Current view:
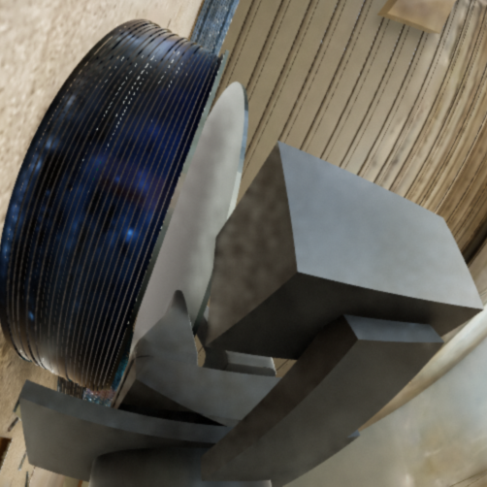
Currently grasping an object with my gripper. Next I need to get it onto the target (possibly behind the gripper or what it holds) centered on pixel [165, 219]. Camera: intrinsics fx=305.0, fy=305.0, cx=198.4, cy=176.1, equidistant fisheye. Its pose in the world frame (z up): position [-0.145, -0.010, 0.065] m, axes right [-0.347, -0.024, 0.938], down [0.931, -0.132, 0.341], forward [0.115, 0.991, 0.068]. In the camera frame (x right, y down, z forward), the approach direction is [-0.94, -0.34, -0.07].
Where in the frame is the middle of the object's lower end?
(170, 248)
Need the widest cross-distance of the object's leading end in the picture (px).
357 px
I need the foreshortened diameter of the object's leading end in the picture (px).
59 px
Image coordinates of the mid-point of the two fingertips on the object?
(180, 297)
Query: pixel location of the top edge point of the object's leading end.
(218, 98)
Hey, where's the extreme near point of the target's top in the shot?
(175, 205)
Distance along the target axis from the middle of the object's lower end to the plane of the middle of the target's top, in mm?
12.7 mm
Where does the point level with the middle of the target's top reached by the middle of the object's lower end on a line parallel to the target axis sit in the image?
(156, 244)
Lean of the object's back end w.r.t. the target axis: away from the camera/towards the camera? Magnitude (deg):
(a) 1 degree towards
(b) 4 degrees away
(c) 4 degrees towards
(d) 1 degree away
b
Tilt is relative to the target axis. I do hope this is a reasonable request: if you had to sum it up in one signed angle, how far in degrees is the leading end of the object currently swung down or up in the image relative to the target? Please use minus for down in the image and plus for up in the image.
-2°
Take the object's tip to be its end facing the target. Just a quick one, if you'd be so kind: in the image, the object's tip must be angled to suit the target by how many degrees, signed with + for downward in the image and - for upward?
-2°
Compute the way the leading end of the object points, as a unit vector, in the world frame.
[0.00, -0.07, -1.00]
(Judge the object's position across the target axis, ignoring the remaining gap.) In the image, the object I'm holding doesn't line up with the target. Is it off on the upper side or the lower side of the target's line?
lower
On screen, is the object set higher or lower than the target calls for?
lower
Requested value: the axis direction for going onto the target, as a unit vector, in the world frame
[0.00, 0.00, -1.00]
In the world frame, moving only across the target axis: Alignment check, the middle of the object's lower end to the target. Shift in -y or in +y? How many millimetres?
Unclear from this view: somewhere between 5.0 mm +y and 19.0 mm +y. I'd look again from closer, or from another side.
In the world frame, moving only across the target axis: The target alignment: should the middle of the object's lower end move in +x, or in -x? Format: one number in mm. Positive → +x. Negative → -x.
-22.6
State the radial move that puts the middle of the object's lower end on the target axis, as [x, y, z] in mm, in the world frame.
[-22.6, 7.5, 0.0]
